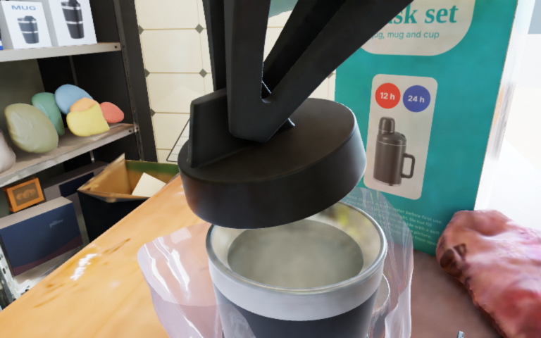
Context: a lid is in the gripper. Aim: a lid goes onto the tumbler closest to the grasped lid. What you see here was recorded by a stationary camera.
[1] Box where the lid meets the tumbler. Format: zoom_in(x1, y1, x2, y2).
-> zoom_in(100, 8, 430, 338)
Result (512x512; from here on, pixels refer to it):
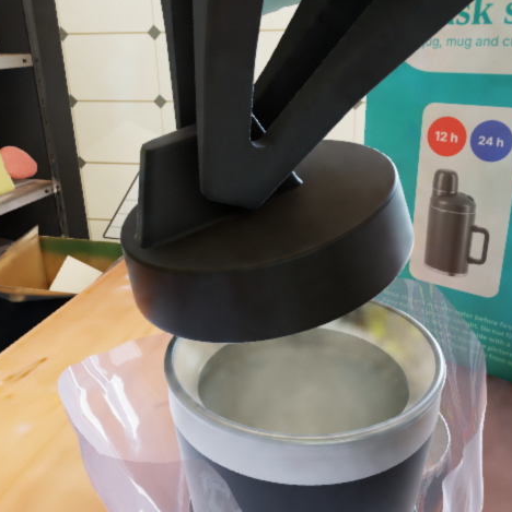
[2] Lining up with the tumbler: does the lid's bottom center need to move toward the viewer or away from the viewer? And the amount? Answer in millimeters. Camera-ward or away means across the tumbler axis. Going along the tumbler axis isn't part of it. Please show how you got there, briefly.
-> Bottom at (270, 251), tumbler at (302, 345)
Gap along the axis ≈ 19.7 mm
Pushed straight on, it lands at (271, 316)
Its miss has a component of 29.4 px away from the viewer
Scale that way ≈ 1.9 px/mm
Offset = 29.4 / 1.9 = 15.5 mm
Final answer: 15.5 mm toward
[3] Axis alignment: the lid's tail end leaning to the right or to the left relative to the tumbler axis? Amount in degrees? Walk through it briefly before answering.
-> Bottom at (270, 251)
10 mm back along its center line: (261, 218)
If it were straight, that would be at (269, 215)
The difference has a component of 7.7 px to the left
At about 3.87 px/mm, that's 7.7 / 3.87 = 2.0 mm
Its tail end leans asin(2.0 / 10) = 12° that way, so its bottom points to the right
Final answer: 12 deg left
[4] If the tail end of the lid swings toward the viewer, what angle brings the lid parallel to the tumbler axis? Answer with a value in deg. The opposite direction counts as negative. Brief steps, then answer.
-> If it were straight, the lid would be seen about 68° from end-on
It's seen about 60° from end-on
Its tail end leans 68 - 60 = 8° toward the viewer, so its bottom points away from the viewer
Final answer: -8
